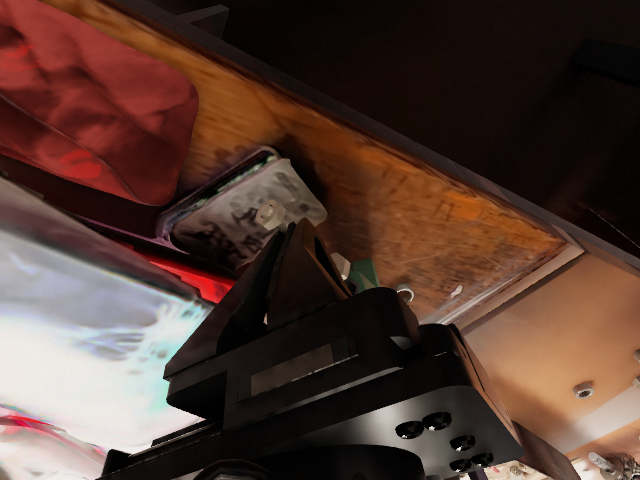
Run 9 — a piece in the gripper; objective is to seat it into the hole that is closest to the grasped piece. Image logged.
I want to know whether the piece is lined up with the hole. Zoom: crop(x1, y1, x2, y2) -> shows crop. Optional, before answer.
crop(230, 220, 390, 380)
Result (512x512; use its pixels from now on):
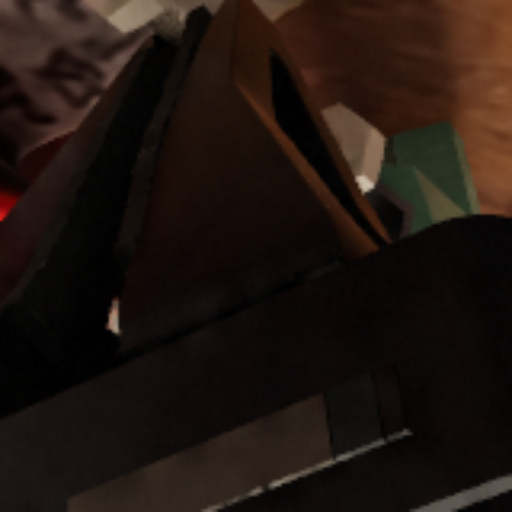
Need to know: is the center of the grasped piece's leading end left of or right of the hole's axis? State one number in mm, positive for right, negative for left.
6.0
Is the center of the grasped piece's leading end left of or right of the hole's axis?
right
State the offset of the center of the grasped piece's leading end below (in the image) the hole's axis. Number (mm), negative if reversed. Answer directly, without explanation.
-5.5
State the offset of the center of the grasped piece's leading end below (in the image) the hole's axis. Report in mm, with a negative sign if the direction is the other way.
-5.5
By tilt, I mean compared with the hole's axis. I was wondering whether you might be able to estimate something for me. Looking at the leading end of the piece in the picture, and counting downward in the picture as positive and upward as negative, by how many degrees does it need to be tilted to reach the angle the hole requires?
-5°
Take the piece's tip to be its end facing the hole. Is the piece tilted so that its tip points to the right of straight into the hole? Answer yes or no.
yes
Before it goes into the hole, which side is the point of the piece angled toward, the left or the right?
It's angled toward the right.
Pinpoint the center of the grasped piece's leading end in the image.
(344, 162)
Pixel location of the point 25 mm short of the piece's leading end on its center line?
(270, 100)
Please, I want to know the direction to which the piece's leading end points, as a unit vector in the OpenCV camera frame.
[0.49, 0.44, 0.75]
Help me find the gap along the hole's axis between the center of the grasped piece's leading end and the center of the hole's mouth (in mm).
21.9
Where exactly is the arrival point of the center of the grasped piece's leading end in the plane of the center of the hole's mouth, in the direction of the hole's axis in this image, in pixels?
(390, 199)
